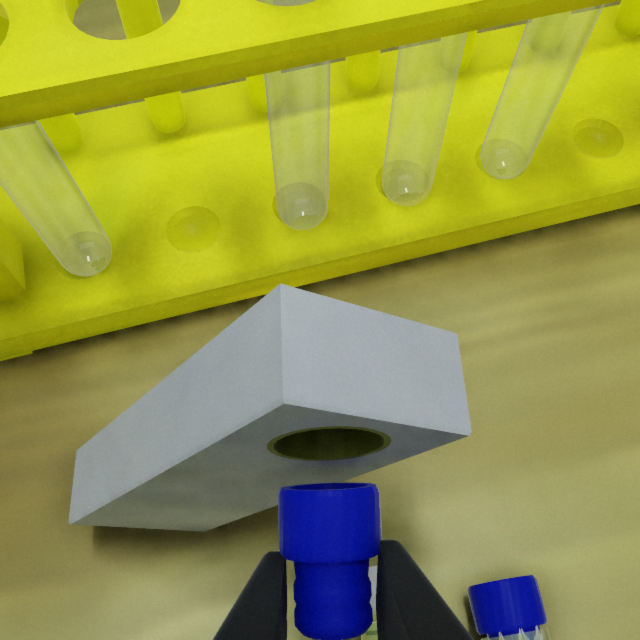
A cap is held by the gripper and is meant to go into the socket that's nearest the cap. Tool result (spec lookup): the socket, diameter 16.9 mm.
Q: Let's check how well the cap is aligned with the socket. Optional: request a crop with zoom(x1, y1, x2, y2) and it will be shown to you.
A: zoom(160, 340, 460, 640)
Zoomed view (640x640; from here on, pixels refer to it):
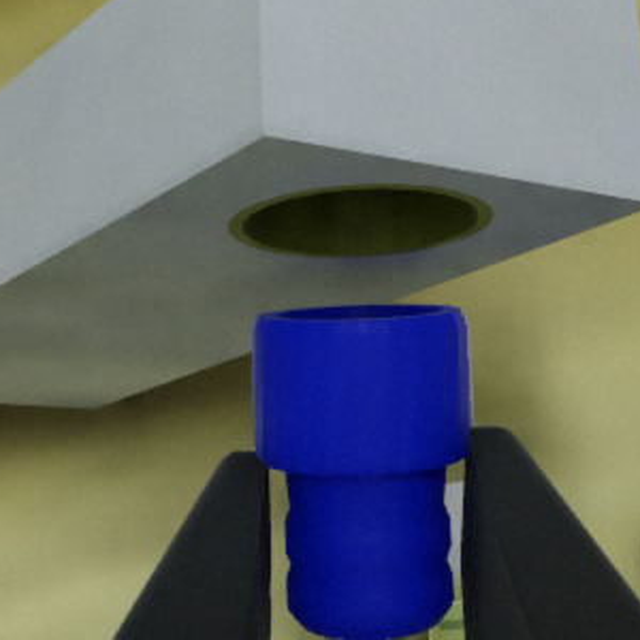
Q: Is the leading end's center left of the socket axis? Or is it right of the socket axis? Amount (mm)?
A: left, 0.4 mm
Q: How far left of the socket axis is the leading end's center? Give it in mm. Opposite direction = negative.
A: 0.4
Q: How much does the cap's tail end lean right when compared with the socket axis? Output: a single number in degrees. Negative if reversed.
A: -1
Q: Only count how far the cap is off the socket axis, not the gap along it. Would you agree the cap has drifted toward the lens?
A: No
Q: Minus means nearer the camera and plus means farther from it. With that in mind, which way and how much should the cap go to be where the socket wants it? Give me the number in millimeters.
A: -5.7 mm
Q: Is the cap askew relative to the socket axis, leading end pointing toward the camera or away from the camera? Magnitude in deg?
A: toward, 16°
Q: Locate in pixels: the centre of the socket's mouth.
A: (360, 223)
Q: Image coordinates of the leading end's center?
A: (359, 312)
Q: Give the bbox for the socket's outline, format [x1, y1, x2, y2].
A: [242, 188, 479, 254]
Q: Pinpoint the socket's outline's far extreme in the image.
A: (362, 254)
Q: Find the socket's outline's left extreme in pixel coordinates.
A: (242, 230)
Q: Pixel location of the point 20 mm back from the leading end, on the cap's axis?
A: (370, 598)
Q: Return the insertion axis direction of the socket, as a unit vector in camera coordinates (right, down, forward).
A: [-0.05, -0.90, 0.44]
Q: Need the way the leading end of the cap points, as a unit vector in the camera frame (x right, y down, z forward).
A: [-0.04, -0.99, 0.17]
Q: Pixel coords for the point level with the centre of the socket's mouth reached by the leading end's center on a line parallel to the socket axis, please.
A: (355, 244)
